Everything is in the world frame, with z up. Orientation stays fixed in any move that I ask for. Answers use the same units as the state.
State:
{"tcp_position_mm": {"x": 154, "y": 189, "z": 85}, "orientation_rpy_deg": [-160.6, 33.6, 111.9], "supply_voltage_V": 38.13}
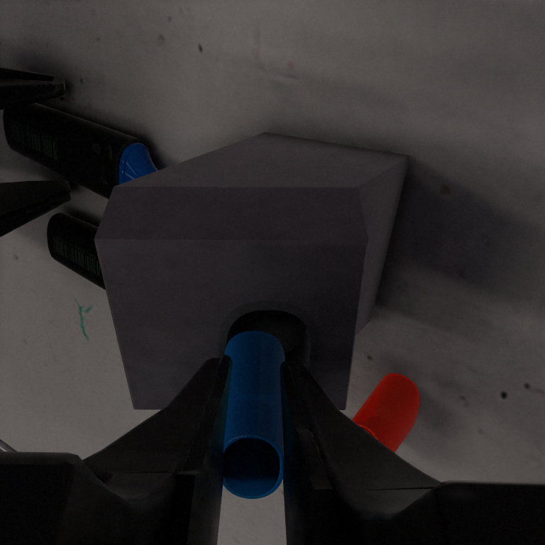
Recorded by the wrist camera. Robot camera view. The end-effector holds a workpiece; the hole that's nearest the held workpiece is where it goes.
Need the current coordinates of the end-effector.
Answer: {"x": 154, "y": 189, "z": 85}
